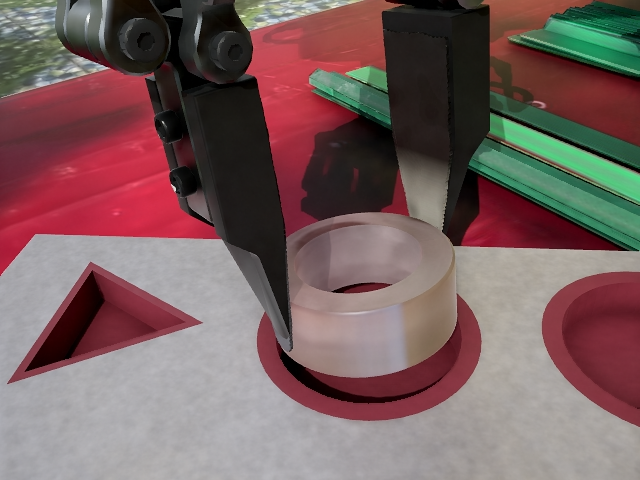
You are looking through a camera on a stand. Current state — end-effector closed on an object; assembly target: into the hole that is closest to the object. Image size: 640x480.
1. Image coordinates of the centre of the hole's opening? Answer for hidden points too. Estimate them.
(367, 330)
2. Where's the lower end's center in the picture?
(365, 316)
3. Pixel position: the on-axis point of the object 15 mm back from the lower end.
(358, 262)
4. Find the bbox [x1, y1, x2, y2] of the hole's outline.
[276, 273, 461, 403]
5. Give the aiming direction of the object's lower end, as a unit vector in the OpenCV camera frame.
[0.13, 0.86, 0.49]
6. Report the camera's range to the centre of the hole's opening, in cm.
15.1 cm
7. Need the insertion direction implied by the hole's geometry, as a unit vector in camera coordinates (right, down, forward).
[0.05, 0.81, 0.58]
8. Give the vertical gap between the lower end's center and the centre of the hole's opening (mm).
4.3 mm
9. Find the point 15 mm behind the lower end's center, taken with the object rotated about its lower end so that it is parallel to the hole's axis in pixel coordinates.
(364, 265)
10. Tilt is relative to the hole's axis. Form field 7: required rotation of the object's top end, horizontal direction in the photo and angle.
Right, 5°
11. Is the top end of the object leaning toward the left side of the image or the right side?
Left side
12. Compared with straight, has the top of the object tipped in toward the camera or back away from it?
It has tipped 5 degrees back away from the camera.
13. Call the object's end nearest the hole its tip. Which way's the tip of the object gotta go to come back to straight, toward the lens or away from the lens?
Away
